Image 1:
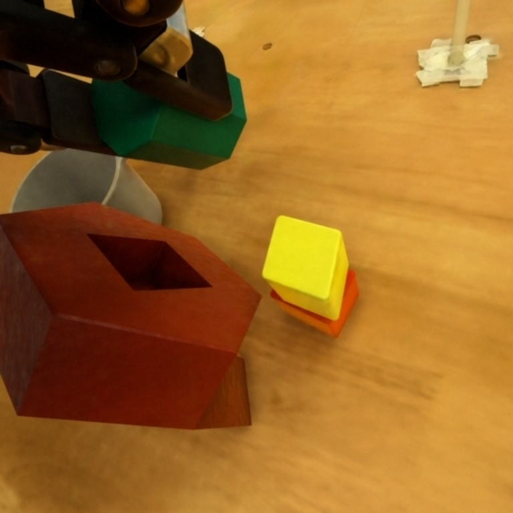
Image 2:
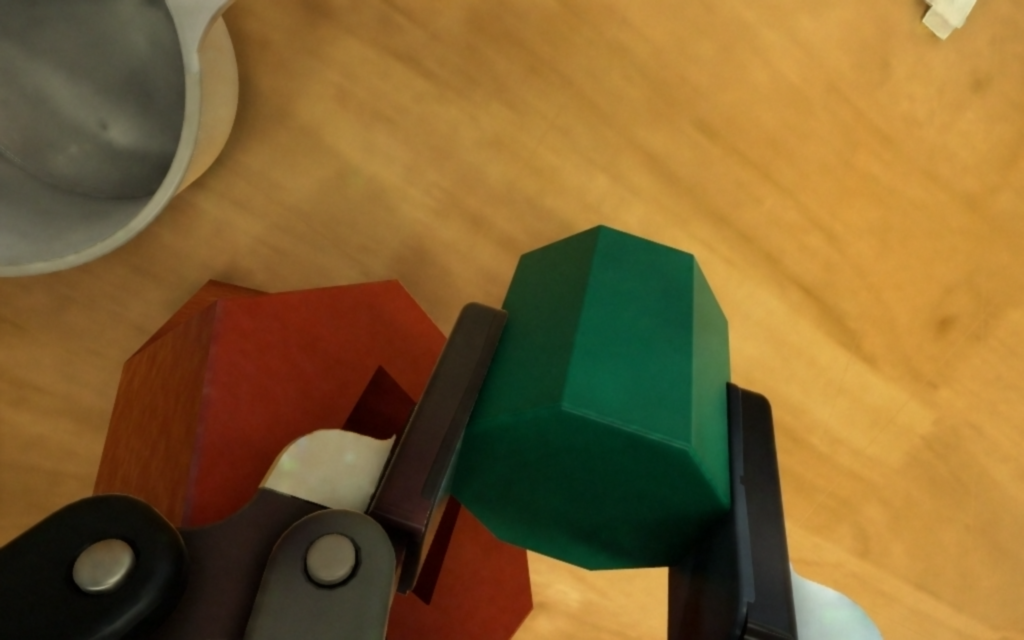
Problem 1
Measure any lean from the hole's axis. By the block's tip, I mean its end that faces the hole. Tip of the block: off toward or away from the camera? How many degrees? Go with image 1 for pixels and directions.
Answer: Away, 6.9°
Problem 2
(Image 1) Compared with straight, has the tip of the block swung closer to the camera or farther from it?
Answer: farther
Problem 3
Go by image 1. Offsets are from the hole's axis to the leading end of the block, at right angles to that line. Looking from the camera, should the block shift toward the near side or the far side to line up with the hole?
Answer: Near side
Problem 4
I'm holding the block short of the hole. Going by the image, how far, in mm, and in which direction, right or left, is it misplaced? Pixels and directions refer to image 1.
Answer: 14.9 mm, left
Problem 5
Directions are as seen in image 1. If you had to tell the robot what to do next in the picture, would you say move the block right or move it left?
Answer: I'd say move it right.
